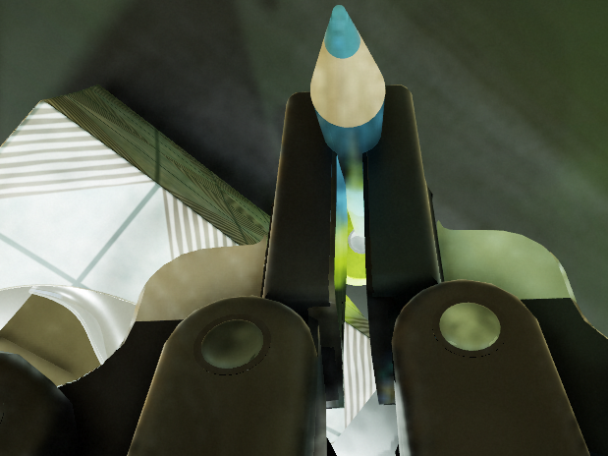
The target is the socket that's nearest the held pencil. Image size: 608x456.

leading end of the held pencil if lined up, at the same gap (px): (369, 223)
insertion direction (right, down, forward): [-0.13, 0.15, 0.98]

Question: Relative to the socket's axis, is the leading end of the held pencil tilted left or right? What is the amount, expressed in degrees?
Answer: right, 6.6°
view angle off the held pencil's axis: 4.6°

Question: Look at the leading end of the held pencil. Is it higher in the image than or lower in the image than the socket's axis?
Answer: lower

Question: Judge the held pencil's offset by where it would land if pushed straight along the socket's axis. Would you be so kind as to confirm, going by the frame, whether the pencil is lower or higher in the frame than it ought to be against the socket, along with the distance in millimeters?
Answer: Lower, 2 mm

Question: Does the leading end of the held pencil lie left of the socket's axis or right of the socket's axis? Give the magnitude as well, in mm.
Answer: left, 2 mm
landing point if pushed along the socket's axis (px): (356, 244)
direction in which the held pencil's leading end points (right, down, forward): [-0.02, -0.01, 1.00]

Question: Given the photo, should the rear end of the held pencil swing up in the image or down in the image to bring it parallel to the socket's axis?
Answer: up

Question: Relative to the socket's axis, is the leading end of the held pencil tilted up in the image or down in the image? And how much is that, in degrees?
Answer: up, 9.3°
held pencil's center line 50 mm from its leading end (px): (361, 214)
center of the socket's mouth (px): (361, 240)
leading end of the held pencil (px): (363, 228)
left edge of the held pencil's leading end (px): (354, 228)

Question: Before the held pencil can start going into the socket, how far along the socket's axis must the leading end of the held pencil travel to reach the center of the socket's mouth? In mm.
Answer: Can't tell exactly when looking along the axis: probably 7 to 32 mm. A look from the side would help.
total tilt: 11.4°
